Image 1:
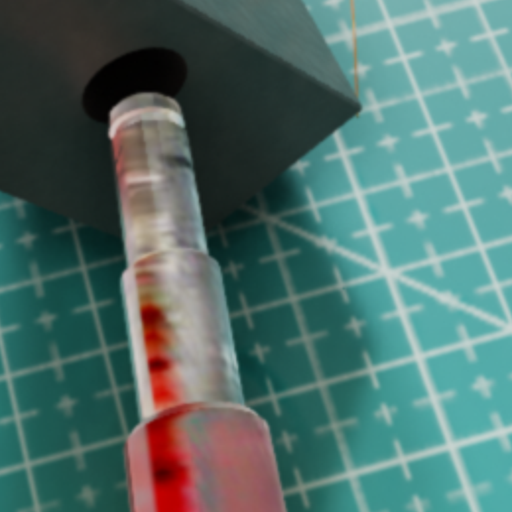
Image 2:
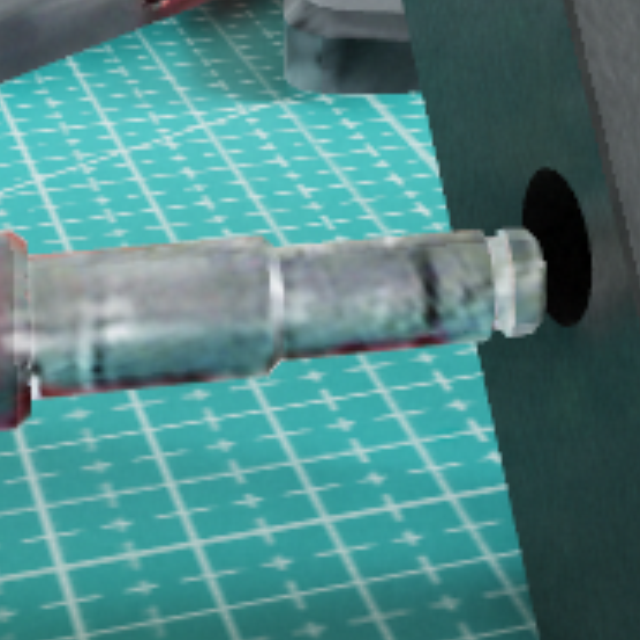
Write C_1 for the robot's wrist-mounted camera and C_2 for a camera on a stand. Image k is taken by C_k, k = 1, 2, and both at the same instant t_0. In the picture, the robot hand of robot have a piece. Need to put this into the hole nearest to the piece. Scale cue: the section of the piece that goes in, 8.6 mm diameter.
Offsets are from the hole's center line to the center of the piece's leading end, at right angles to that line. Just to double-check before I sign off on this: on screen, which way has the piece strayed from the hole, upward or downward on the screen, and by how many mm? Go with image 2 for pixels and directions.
Downward, 2 mm

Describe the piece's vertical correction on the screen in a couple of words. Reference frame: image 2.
Move it up

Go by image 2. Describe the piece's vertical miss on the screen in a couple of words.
Too far down

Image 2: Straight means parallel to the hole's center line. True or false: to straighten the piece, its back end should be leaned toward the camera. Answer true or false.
true

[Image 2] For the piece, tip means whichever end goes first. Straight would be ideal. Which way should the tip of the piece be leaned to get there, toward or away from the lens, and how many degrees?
Away from the lens, 12°

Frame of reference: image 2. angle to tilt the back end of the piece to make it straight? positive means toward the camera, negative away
+12°

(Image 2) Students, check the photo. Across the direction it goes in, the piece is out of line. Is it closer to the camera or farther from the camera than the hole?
Farther

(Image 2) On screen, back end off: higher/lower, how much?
Higher, 5°
